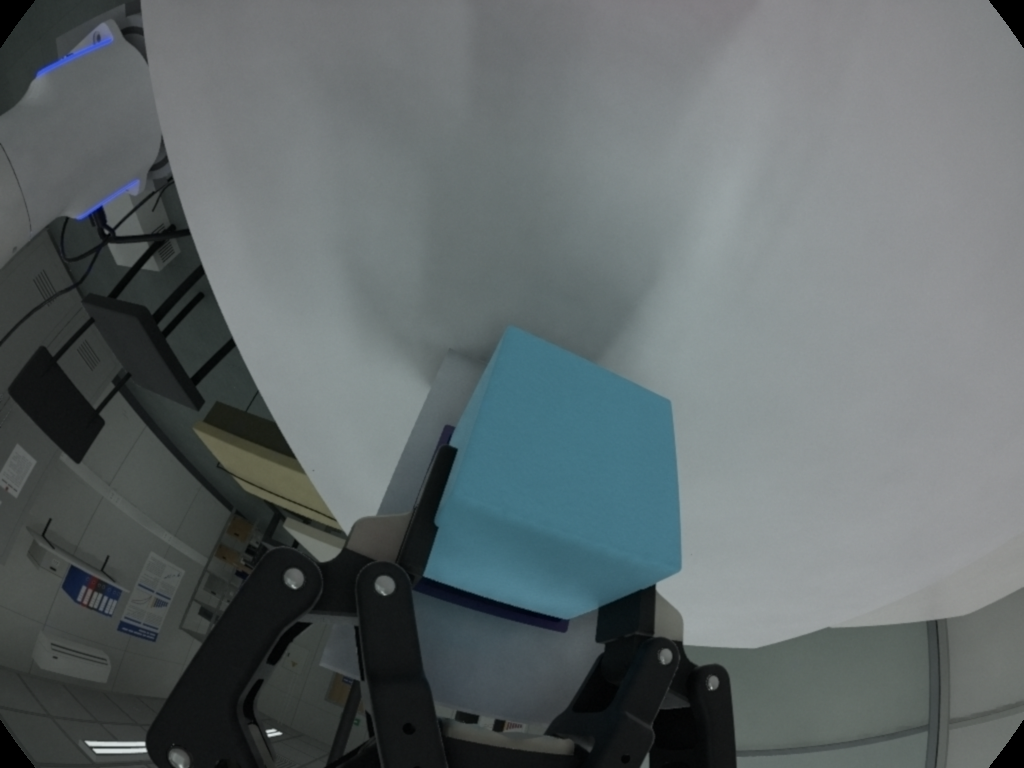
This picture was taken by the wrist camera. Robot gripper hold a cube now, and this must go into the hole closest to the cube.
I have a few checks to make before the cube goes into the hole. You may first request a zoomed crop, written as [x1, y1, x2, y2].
[300, 430, 610, 740]
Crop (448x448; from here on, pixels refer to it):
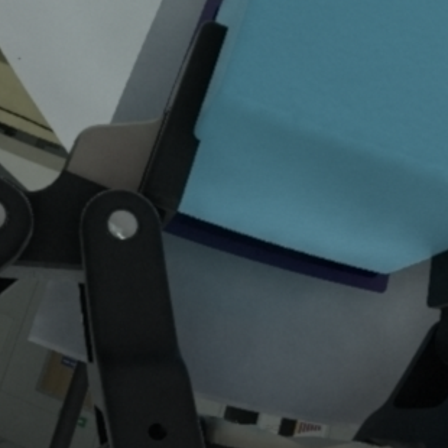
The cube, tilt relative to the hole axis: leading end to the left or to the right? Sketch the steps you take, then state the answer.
Leading end at [299, 134]
50 mm back along its center line: [395, 37]
If it were straight, that would be at [379, 55]
The difference has a component of 18.1 px to the right
At about 4.84 px/mm, that's 18.1 / 4.84 = 3.7 mm
Its back end leans asin(3.7 / 50) = 4° that way, so its leading end points to the left
Answer: Left
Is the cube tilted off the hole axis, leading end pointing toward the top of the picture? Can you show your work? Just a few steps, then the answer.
Leading end at [299, 134]
50 mm back along its center line: [395, 37]
If it were straight, that would be at [379, 55]
The difference has a component of 20.4 px toward the top of the picture
At about 4.73 px/mm, that's 20.4 / 4.73 = 4.3 mm
Its back end leans asin(4.3 / 50) = 5° that way, so its leading end points toward the bottom of the picture
Answer: No
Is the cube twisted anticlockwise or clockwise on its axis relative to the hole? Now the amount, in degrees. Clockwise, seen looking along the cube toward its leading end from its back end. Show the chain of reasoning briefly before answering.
Across its leading end, its midline runs from [189, 92] to [401, 169]
Matched to the hole, that would run from [189, 92] to [401, 169]
So it's rolled about 0°
Answer: 0°
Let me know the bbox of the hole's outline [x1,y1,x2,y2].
[142, 4, 411, 279]
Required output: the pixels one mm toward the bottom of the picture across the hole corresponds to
3.6
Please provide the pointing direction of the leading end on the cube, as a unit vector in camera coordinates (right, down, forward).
[-0.37, 0.62, 0.69]
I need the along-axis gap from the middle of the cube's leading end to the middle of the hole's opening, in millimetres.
6.1 mm
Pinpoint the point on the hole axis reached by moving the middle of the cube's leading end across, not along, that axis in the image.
[299, 132]
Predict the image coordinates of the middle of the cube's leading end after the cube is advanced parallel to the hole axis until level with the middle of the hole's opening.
[292, 141]
